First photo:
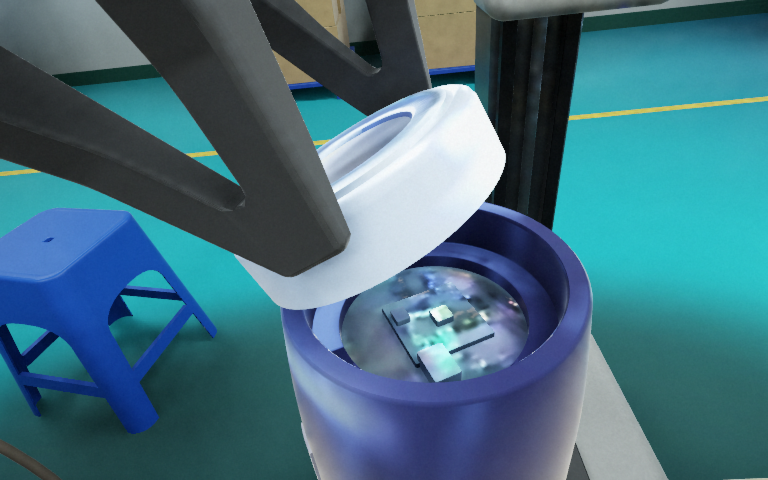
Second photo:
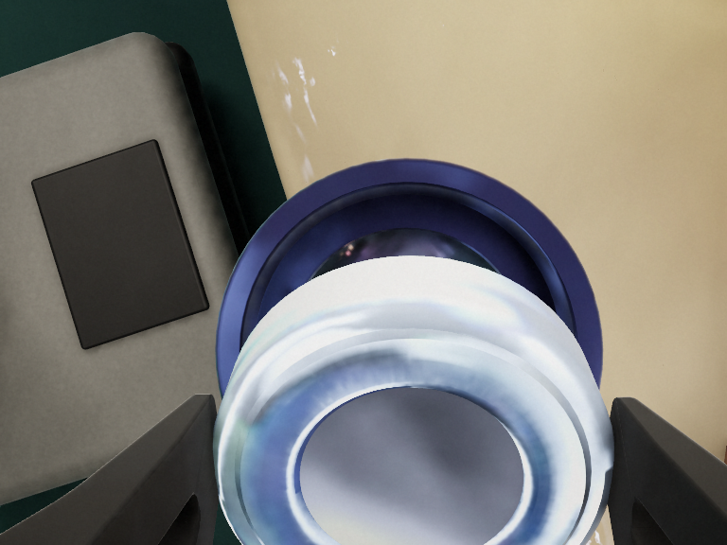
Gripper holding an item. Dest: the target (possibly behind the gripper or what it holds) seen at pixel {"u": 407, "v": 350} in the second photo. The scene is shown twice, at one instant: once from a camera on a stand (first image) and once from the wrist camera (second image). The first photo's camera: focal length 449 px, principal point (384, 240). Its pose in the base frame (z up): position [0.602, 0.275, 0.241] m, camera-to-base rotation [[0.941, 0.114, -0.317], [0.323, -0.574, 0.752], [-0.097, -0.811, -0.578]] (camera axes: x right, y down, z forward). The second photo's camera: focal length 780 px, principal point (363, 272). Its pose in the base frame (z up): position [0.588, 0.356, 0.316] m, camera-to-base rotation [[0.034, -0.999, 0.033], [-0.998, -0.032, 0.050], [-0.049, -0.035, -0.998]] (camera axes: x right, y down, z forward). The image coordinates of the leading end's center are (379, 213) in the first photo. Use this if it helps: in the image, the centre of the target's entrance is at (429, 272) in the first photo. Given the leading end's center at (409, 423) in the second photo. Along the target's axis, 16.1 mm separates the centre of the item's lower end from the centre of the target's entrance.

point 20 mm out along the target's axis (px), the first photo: (426, 201)
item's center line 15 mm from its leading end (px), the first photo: (342, 157)
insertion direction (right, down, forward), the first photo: [0.10, 0.81, 0.58]
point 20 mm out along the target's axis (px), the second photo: (408, 358)
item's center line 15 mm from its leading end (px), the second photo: (410, 484)
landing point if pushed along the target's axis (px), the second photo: (408, 409)
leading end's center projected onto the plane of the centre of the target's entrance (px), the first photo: (386, 268)

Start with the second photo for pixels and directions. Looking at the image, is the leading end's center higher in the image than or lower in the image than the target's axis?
lower

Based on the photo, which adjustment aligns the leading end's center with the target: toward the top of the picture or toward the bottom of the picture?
up

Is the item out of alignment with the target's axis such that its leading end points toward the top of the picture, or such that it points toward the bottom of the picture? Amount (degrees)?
up, 27°

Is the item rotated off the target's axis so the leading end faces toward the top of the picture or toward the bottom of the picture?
up
